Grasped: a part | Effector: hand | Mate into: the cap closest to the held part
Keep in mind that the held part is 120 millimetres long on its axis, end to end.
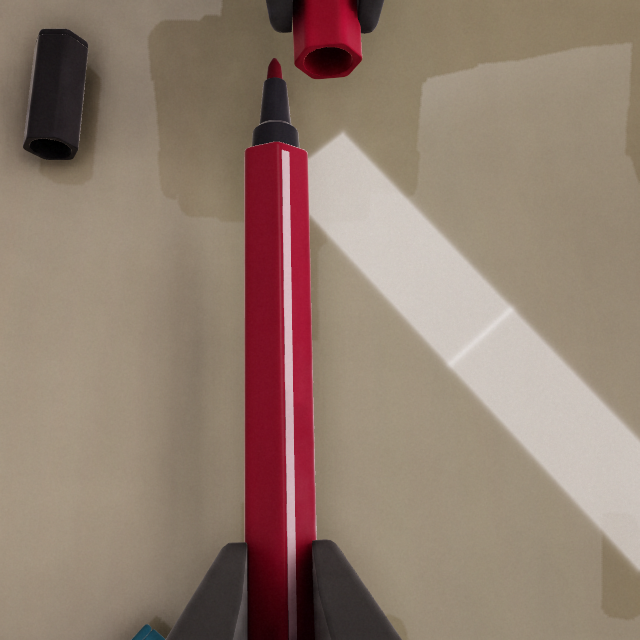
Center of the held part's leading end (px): [274, 58]
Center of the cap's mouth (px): [328, 62]
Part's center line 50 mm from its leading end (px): [278, 357]
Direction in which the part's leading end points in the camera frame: [-0.02, -0.97, 0.23]
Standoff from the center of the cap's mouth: 1.4 mm
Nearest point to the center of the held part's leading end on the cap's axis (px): [328, 69]
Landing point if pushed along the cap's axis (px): [274, 50]

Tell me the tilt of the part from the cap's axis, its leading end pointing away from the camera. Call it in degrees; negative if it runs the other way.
-1

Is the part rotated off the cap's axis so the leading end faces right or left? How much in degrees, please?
Right, 1°

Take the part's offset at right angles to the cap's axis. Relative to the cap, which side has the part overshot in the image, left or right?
Left

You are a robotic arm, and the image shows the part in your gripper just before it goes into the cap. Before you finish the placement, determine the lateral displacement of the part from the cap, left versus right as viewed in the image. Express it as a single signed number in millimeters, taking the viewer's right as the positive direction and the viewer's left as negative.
-8.9 mm

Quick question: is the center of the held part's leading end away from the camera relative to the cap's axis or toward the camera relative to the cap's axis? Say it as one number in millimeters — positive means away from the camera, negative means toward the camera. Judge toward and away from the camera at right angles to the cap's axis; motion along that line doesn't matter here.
-3.8

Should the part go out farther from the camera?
Yes
